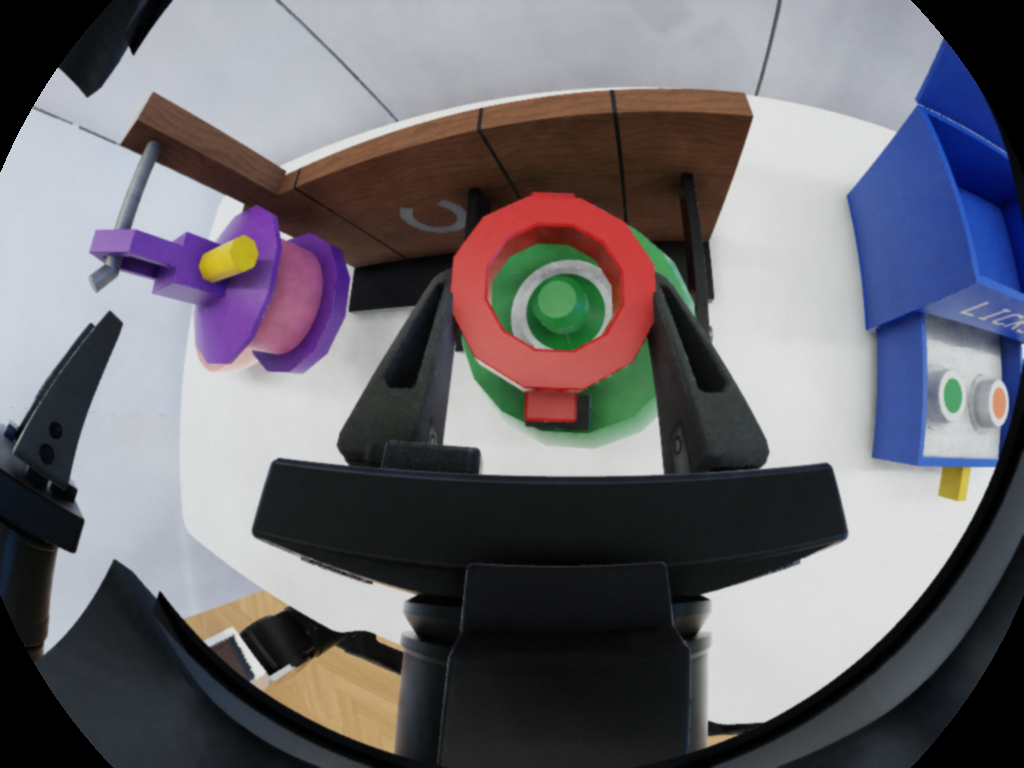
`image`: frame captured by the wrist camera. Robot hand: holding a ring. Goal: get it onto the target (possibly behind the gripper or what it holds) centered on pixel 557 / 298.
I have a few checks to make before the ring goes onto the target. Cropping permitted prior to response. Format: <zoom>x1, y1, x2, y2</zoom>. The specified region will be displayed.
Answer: <zoom>320, 90, 720, 490</zoom>
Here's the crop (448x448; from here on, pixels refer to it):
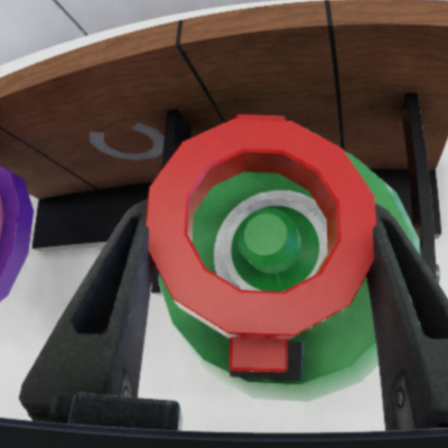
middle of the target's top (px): (265, 233)
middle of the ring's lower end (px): (260, 233)
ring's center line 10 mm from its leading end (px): (262, 221)
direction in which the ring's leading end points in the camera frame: [0.04, 0.11, 0.99]
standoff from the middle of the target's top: 10.3 mm
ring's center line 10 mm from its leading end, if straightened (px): (252, 223)
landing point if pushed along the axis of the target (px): (266, 243)
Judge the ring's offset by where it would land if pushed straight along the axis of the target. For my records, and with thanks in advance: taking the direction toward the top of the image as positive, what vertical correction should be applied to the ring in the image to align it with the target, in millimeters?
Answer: +3.1 mm
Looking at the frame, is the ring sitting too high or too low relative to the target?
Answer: Too low
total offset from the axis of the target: 3.1 mm
